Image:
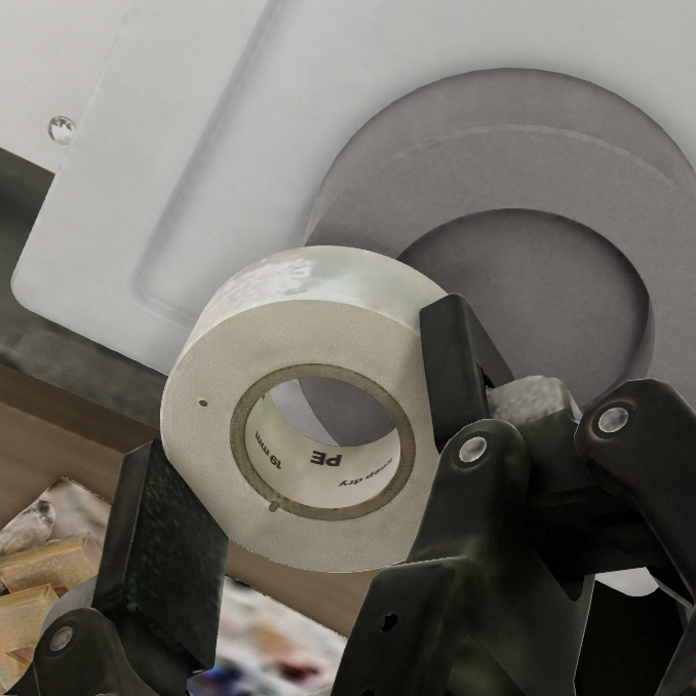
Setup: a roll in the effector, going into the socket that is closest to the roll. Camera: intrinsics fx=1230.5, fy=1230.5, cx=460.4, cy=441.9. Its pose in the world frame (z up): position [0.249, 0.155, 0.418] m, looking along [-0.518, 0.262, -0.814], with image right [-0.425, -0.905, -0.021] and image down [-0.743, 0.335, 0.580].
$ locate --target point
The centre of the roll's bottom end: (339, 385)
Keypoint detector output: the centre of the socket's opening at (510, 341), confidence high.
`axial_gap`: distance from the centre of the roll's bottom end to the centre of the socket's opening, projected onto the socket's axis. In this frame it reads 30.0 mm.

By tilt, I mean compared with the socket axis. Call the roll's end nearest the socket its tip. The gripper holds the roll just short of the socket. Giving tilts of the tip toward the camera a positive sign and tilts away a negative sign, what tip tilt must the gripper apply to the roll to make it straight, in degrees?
+3°

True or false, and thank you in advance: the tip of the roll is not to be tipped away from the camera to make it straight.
True

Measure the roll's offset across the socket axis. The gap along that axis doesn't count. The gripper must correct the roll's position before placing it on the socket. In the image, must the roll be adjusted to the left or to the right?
To the right

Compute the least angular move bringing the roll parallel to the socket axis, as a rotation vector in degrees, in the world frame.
[1, -4, 0]

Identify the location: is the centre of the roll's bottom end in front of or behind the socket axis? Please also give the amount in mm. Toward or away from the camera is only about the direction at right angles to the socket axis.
6 mm in front

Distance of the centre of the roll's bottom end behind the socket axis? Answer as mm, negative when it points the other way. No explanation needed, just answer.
-6

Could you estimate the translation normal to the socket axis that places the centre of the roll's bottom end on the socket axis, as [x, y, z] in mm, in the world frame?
[-20.7, -24.7, 0.0]

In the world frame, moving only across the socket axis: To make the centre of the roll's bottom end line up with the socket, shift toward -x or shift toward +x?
-x

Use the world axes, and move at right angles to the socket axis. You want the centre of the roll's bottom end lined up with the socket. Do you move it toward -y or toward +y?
-y
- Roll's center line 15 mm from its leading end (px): (326, 429)
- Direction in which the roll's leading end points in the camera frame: [0.06, -0.54, 0.84]
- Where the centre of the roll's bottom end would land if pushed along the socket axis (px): (355, 303)
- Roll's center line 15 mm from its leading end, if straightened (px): (330, 433)
